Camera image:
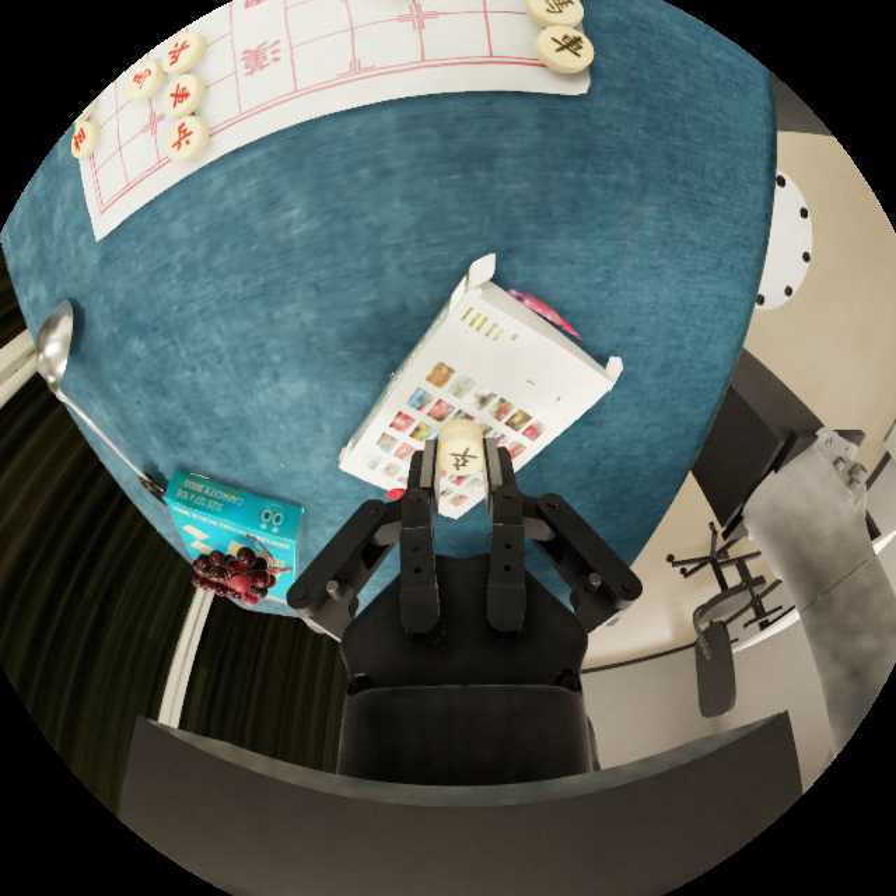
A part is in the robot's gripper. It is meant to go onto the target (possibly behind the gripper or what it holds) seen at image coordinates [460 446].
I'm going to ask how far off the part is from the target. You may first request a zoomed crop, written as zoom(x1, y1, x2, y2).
zoom(380, 390, 520, 530)
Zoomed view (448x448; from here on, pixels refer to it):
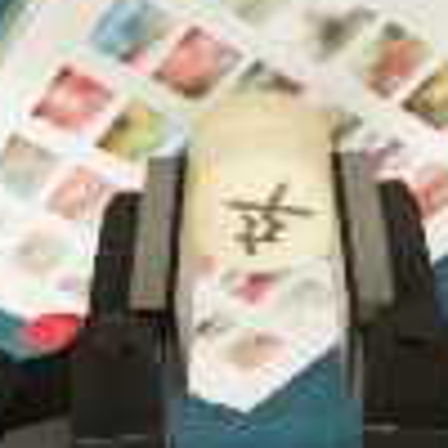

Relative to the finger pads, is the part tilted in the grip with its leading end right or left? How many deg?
0.0°

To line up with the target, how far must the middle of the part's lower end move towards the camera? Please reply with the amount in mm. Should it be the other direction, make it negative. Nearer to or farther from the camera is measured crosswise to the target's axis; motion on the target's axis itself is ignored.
-0.5

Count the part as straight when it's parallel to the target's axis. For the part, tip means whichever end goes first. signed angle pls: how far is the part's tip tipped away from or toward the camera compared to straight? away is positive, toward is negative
+5.3°

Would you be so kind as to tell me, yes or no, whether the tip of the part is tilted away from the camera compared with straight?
Yes

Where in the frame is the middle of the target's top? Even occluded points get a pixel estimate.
(260, 177)

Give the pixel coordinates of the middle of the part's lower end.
(260, 182)

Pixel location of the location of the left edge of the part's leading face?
(187, 184)

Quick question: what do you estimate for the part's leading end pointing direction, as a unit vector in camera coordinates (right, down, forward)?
[0.02, -0.60, 0.80]

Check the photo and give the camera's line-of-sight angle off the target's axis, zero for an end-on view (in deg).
41.6°

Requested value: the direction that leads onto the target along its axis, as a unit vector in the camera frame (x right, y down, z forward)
[0.01, -0.67, 0.74]

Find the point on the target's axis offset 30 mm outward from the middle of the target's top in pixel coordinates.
(263, 305)

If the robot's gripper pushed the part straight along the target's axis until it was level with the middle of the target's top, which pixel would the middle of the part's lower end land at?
(260, 175)
